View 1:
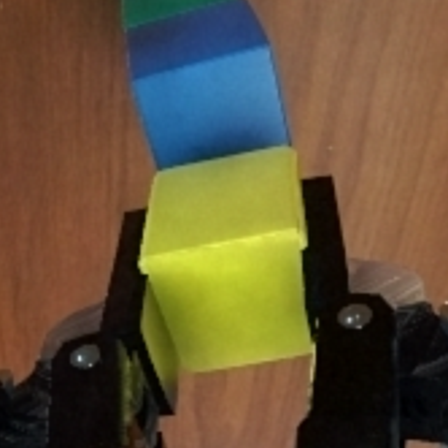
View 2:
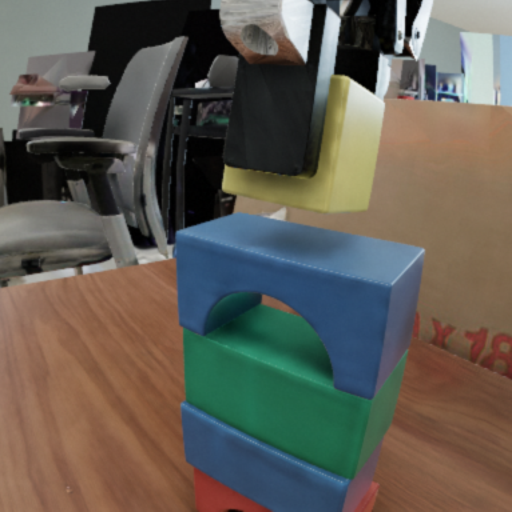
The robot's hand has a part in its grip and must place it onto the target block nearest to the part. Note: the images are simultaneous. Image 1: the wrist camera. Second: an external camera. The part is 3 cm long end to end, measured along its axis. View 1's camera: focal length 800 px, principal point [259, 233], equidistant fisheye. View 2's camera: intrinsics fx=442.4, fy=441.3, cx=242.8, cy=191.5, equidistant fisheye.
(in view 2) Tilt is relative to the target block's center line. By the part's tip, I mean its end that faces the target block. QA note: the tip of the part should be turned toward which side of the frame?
Right

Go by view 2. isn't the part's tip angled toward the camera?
yes

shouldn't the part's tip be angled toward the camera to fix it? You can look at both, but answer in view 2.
no
